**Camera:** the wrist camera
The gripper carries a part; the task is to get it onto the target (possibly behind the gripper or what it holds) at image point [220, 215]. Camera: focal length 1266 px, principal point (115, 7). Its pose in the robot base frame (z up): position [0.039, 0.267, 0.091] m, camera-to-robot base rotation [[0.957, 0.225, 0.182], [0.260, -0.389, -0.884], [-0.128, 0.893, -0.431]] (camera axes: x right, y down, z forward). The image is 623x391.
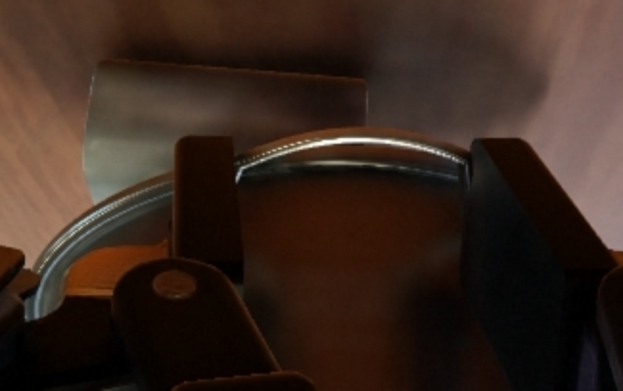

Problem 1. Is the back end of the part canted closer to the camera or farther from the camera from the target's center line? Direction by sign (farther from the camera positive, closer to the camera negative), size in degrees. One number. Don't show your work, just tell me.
-14

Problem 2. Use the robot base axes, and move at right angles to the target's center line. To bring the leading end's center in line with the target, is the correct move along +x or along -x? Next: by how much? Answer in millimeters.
14 mm -x

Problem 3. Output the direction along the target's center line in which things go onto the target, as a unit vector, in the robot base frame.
[0.00, 0.00, -1.00]

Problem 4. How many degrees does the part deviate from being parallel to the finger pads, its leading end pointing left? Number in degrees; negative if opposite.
+1

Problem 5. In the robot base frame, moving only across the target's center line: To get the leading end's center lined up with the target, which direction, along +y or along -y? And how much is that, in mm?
7 mm -y

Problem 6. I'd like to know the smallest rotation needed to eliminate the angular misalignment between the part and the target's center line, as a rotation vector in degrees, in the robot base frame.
[16, -3, 0]

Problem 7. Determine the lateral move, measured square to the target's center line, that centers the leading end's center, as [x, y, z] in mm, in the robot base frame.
[-14.3, -6.8, 0.0]

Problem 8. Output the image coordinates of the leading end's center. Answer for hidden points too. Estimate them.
(304, 302)

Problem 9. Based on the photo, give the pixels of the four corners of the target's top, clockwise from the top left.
(79, 175), (362, 201), (349, 251), (98, 226)

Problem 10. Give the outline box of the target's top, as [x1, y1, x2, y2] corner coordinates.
[79, 175, 362, 251]

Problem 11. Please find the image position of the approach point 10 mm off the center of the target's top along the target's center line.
(215, 269)

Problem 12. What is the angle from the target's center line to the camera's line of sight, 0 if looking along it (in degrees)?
73

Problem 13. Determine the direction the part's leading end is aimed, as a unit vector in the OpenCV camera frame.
[0.00, -0.76, 0.64]

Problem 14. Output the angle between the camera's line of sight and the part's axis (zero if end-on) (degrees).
63

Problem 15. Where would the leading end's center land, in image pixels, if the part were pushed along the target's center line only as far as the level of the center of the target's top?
(309, 221)

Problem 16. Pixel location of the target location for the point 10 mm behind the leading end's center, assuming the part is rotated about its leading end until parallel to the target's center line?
(300, 361)
